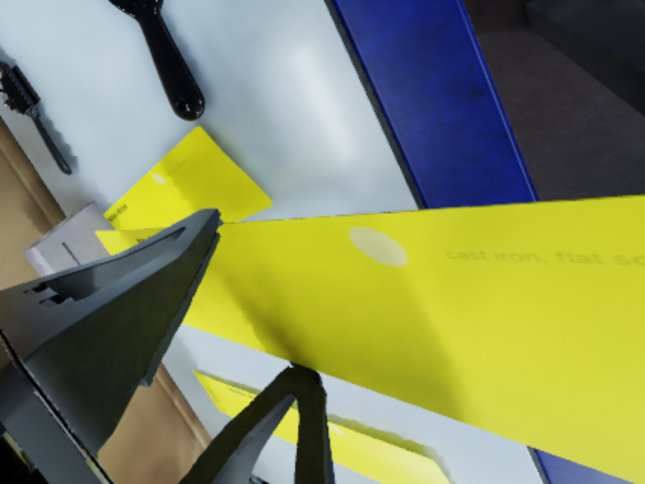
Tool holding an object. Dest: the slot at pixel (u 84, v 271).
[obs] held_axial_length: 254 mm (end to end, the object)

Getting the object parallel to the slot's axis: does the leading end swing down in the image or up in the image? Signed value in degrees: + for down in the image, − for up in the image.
7
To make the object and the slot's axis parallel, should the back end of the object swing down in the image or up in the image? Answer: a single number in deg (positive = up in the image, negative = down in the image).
7
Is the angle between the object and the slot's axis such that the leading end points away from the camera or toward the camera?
Away
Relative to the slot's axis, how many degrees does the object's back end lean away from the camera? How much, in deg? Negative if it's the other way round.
-4
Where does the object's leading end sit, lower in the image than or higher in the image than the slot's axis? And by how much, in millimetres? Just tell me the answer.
4.8 mm lower
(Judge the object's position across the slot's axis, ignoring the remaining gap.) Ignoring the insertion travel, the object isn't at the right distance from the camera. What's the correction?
Move it farther from the camera.
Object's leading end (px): [122, 272]
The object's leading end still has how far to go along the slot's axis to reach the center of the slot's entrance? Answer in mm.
Can't tell exactly from this far: roughly 88 to 125 mm. A closer look would settle it.
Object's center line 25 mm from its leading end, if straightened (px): [140, 269]
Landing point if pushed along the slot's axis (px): [66, 278]
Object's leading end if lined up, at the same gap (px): [143, 262]
